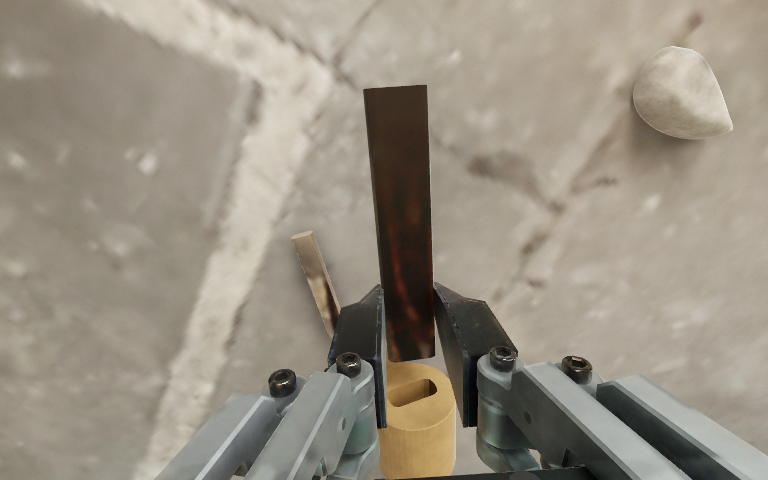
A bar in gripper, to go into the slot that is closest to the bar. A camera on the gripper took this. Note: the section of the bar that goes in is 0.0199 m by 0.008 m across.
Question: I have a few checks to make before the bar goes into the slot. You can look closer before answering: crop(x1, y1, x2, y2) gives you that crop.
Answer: crop(260, 190, 550, 480)
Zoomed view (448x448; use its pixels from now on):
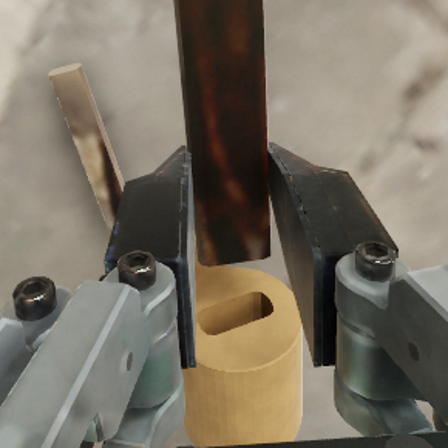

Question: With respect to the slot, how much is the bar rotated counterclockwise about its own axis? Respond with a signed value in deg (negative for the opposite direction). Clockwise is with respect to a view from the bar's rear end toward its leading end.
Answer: -13.3

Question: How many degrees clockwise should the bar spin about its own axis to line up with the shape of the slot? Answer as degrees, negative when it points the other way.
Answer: -13.3

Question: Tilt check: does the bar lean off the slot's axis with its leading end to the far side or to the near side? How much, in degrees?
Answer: near side, 0.2°

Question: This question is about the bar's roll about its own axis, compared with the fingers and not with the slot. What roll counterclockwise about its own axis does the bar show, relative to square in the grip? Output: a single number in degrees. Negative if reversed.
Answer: 6.7
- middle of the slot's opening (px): (235, 312)
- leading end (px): (234, 253)
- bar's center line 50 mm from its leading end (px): (224, 77)
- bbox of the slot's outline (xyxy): [196, 291, 273, 335]
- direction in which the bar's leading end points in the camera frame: [0.08, 0.93, 0.35]
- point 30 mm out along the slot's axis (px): (230, 223)
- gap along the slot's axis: 20.6 mm
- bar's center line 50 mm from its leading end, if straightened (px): (225, 77)
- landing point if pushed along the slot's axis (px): (237, 313)
